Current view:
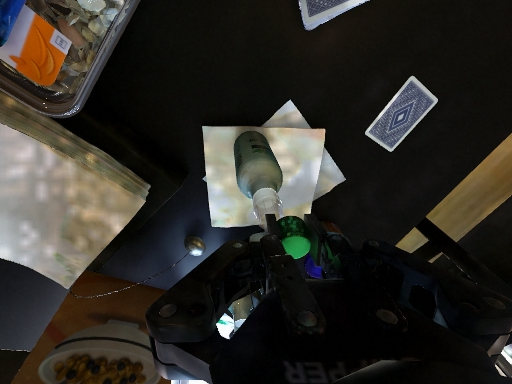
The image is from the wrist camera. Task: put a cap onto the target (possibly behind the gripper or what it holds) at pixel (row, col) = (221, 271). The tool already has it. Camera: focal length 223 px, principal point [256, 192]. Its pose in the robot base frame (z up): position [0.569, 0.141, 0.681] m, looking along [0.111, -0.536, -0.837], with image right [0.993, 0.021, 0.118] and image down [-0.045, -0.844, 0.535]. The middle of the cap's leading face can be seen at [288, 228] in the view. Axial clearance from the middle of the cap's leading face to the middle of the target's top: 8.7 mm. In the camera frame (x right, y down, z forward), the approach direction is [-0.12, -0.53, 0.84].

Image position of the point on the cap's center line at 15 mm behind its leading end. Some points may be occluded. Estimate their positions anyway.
[292, 242]
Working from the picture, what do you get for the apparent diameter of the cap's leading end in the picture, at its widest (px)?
34 px
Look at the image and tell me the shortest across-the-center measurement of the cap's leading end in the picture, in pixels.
25 px
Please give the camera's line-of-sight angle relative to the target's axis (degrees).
41°
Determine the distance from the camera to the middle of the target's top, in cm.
17.6 cm
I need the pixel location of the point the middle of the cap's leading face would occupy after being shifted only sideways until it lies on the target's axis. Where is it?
[274, 228]
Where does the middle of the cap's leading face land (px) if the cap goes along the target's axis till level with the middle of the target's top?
[286, 221]
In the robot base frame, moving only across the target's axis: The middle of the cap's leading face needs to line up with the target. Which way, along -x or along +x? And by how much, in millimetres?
-x, 11.4 mm
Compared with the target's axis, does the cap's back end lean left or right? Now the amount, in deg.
left, 3°
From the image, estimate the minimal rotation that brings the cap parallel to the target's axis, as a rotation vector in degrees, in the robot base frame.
[1, 4, 0]
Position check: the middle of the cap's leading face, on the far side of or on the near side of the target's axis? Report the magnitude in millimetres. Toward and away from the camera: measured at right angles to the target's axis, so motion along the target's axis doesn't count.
far side, 4.2 mm
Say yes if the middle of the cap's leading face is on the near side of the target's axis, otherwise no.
no
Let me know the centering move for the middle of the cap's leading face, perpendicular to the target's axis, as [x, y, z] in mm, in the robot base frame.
[-11.4, 0.7, 0.0]
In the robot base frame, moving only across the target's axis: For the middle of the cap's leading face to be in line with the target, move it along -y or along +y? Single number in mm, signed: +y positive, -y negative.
+0.7
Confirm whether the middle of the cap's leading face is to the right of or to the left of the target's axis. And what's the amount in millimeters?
right, 10.6 mm
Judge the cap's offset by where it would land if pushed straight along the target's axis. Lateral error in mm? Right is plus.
10.6 mm
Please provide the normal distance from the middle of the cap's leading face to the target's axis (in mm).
11.4 mm
